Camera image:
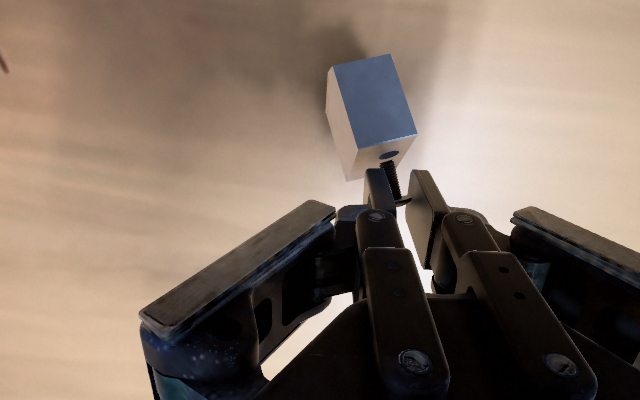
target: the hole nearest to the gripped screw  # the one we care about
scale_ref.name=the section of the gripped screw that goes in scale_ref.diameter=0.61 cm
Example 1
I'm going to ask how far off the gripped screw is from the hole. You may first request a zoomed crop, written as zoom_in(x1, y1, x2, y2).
zoom_in(320, 100, 430, 210)
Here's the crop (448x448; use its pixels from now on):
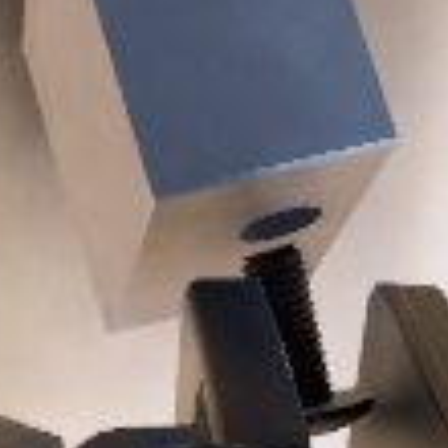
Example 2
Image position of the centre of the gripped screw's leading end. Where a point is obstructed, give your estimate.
(269, 248)
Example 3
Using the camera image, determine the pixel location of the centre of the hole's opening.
(280, 224)
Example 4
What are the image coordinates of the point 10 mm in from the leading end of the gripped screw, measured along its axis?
(291, 350)
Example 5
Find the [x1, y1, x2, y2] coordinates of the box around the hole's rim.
[238, 206, 323, 242]
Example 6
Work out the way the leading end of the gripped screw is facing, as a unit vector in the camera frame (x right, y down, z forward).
[-0.23, -0.97, -0.10]
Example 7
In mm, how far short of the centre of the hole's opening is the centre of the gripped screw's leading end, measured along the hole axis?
3.1 mm
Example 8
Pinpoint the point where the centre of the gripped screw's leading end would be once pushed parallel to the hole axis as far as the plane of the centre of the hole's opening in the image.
(259, 218)
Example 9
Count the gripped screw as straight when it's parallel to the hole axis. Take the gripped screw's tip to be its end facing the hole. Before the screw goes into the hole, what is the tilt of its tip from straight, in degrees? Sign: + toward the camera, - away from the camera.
+18°
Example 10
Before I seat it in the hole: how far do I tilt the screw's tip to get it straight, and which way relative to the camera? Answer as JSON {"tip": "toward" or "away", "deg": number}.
{"tip": "away", "deg": 18}
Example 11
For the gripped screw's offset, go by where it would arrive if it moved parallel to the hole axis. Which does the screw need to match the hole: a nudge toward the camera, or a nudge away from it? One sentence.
It needs a nudge away from the camera.
